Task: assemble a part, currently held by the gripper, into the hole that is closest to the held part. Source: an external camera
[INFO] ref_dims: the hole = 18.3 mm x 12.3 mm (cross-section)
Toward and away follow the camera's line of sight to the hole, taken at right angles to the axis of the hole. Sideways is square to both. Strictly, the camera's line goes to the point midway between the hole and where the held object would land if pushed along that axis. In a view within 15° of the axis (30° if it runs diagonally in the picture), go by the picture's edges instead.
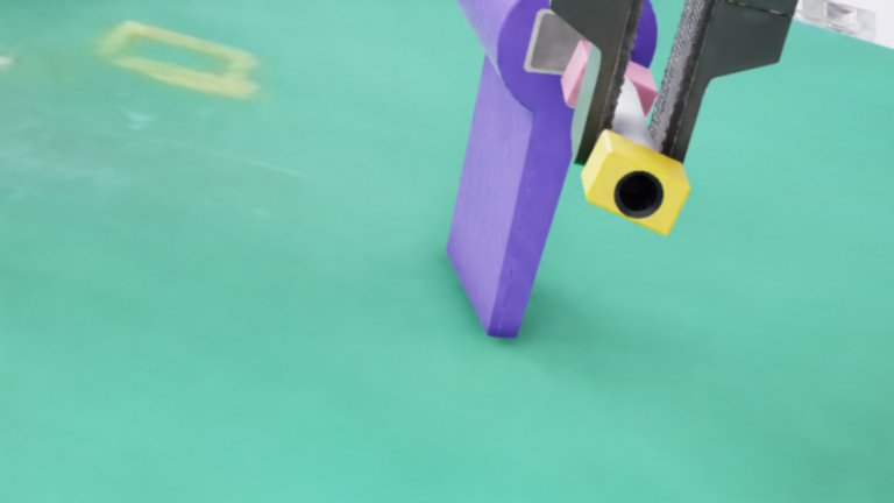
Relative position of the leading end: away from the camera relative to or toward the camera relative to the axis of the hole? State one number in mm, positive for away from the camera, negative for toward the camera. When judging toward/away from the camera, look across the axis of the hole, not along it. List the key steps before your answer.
Leading end at (605, 76), hole at (578, 45)
Gap along the axis ≈ 7.6 mm
Pushed straight in, it lands at (595, 60)
Its miss has a component of 21.7 px away from the camera
Scale that way ≈ 4.27 px/mm
Offset = 21.7 / 4.27 = 5.1 mm
So: 5.1

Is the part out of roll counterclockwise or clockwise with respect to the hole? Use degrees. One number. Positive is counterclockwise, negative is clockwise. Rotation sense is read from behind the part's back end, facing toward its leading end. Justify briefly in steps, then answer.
Across its leading end, its midline runs from (569, 59) to (641, 92)
Matched to the hole, that would run from (566, 68) to (644, 83)
So it's rolled about 14° clockwise
So: -14

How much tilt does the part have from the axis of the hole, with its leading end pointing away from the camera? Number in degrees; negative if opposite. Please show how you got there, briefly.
If it were straight, the part would be seen about 31° from end-on
It's seen about 15° from end-on
Its back end leans 31 - 15 = 16° toward the camera, so its leading end points away from the camera
So: 16

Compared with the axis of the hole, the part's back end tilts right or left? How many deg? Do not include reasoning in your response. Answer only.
5 degrees left

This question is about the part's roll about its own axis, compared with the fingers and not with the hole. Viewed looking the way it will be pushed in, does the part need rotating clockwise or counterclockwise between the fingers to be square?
counterclockwise

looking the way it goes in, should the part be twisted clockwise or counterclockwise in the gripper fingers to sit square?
counterclockwise
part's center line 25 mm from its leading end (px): (614, 108)
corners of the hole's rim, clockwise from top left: (543, 12), (627, 22), (613, 76), (529, 68)
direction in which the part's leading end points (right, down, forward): [-0.02, -0.30, 0.95]
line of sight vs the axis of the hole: 30 degrees
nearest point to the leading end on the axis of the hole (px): (588, 61)
